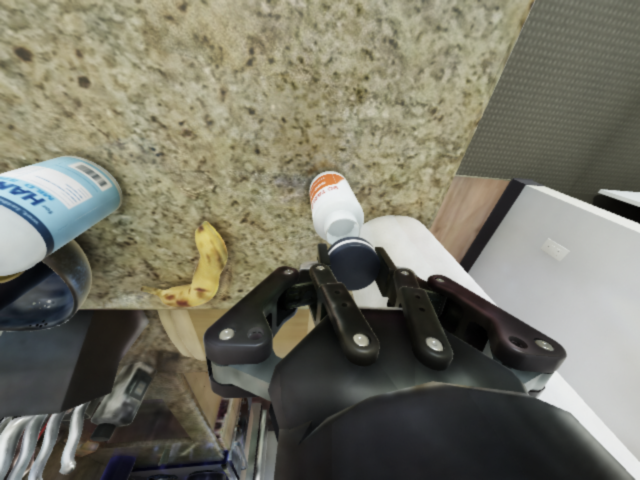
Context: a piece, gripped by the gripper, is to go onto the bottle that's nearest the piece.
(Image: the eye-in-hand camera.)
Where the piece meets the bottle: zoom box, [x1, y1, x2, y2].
[310, 210, 410, 310]
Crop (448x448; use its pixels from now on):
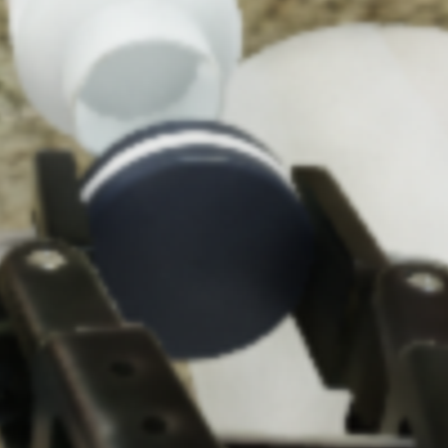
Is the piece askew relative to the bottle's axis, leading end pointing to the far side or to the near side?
far side
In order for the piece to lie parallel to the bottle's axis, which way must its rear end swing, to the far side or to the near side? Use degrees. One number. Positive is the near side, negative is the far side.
-9.7
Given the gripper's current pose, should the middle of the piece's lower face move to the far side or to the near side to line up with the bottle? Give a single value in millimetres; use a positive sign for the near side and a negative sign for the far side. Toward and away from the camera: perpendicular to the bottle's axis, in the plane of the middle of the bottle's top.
2.1
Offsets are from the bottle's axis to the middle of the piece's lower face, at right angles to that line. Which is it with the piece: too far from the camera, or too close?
Too far from the camera, 2.1 mm.
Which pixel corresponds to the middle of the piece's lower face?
(181, 221)
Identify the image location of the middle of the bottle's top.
(147, 106)
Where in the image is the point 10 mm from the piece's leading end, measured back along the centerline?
(190, 252)
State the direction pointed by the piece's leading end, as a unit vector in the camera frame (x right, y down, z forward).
[-0.02, -0.44, 0.90]
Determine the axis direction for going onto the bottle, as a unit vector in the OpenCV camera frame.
[-0.09, -0.57, 0.82]
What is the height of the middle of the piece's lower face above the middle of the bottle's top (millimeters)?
33.2 mm
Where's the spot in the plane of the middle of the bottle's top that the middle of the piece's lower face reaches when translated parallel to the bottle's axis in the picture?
(147, 115)
